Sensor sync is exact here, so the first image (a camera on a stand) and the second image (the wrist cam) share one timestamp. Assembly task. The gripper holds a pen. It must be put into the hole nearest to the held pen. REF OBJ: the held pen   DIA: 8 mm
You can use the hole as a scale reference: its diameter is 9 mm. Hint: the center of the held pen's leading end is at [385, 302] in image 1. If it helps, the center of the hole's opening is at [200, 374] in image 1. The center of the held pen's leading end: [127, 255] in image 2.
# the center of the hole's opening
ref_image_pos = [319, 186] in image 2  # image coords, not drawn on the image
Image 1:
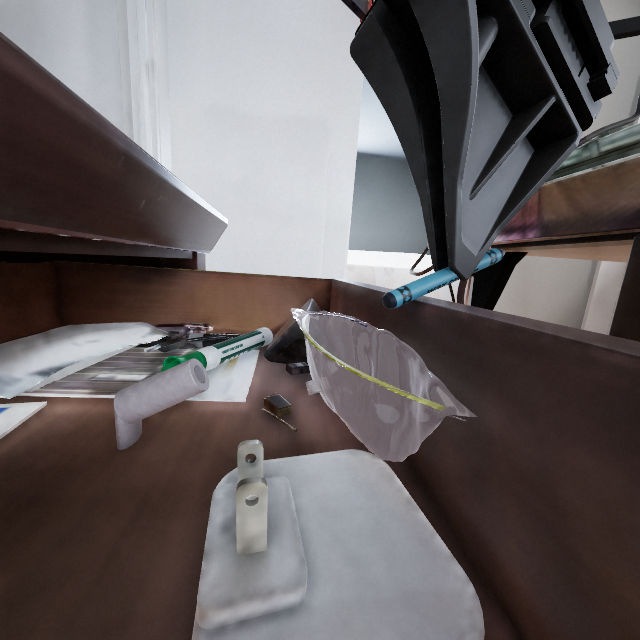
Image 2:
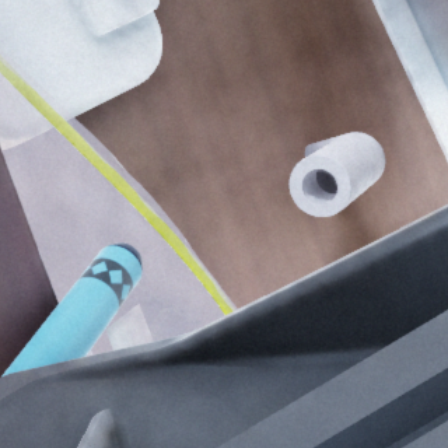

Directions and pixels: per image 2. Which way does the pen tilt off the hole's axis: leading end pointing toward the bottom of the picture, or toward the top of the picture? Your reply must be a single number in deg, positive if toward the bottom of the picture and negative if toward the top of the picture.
-18.7

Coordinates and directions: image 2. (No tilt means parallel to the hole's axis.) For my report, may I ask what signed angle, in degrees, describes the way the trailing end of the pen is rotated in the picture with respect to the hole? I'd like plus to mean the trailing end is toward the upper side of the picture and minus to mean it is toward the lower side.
-18.7°

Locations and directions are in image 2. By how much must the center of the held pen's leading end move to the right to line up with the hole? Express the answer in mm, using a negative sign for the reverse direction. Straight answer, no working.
5.8

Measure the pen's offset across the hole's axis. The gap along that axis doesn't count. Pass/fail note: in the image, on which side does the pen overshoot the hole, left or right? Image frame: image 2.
Left

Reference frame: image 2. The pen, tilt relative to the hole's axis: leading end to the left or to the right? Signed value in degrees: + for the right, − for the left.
-1.8

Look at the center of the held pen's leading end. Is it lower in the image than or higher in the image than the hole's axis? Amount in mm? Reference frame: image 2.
higher, 7.1 mm

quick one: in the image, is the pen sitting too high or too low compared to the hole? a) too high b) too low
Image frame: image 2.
a

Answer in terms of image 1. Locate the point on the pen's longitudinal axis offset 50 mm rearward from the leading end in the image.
[462, 269]

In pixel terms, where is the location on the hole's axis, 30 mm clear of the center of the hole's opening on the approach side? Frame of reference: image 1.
[261, 347]

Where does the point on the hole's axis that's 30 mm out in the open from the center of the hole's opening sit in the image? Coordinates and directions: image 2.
[278, 215]

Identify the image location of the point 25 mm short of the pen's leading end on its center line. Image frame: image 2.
[54, 353]

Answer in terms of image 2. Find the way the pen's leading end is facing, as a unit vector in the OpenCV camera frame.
[0.44, -0.53, 0.73]

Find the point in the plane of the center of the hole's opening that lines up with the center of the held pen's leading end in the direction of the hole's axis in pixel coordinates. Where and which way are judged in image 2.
[298, 156]

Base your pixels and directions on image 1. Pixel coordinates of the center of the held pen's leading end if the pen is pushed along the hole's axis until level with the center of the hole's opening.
[196, 387]

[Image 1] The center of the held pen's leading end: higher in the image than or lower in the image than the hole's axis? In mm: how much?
lower, 4.7 mm

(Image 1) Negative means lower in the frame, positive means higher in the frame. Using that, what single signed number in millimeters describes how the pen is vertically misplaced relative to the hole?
-4.7 mm

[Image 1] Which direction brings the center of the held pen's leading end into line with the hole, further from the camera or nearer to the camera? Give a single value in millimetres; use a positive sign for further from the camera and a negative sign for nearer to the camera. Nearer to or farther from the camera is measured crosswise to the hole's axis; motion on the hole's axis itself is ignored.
8.0

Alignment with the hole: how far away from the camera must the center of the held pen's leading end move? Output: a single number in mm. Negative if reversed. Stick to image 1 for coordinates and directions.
8.0
